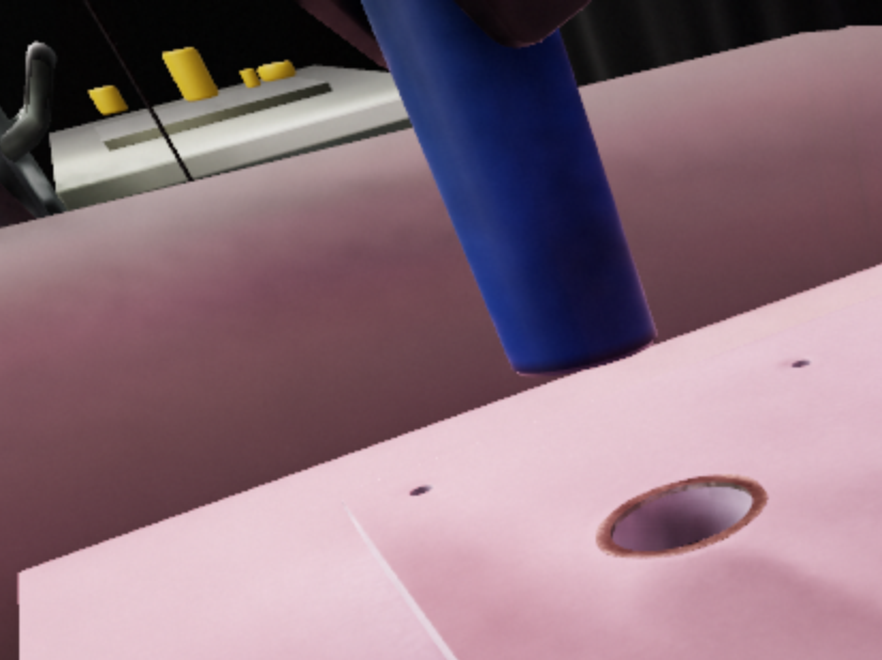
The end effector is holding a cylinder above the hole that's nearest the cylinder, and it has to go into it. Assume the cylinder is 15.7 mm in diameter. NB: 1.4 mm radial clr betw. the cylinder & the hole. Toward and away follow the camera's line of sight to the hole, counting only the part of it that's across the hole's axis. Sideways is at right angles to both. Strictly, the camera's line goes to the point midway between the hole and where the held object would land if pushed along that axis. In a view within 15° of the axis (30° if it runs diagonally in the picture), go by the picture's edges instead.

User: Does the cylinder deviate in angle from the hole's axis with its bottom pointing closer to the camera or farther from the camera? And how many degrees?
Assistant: Closer, 4 deg
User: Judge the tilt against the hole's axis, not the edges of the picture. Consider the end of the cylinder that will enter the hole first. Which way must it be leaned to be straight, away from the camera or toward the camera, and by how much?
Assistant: Away from the camera, 4°
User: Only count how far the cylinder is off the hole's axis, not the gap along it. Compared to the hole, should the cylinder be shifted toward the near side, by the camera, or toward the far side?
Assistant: Toward the far side, 7.5 mm.
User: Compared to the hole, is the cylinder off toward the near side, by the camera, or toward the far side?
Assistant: Toward the near side, 7.5 mm.
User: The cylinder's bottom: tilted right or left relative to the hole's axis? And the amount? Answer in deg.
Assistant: Left, 1 deg
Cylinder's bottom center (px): (587, 355)
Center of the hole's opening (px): (682, 515)
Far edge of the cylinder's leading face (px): (583, 342)
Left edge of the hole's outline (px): (609, 536)
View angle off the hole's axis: 68 deg
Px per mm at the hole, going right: 7.9
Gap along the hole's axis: 22.8 mm
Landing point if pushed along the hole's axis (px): (661, 546)
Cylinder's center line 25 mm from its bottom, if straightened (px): (479, 76)
